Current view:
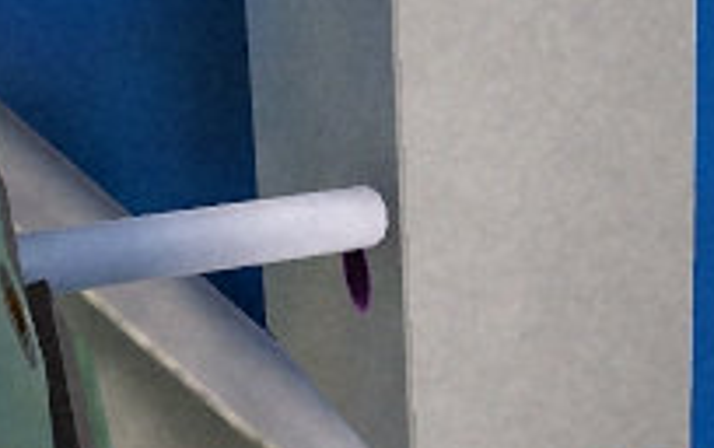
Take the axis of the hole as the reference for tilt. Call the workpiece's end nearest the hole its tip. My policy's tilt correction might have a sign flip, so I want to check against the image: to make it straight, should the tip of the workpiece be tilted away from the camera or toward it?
The tip should be tilted toward the camera.
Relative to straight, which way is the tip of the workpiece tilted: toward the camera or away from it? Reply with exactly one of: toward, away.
away
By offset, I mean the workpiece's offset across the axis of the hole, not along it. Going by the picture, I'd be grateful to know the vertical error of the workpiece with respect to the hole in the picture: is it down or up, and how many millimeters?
Up, 5.3 mm
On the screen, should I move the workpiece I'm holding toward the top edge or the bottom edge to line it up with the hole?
bottom
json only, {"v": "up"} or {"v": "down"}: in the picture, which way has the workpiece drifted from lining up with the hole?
{"v": "up"}
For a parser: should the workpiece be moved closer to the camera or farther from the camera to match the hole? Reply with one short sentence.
It should be moved farther from the camera.
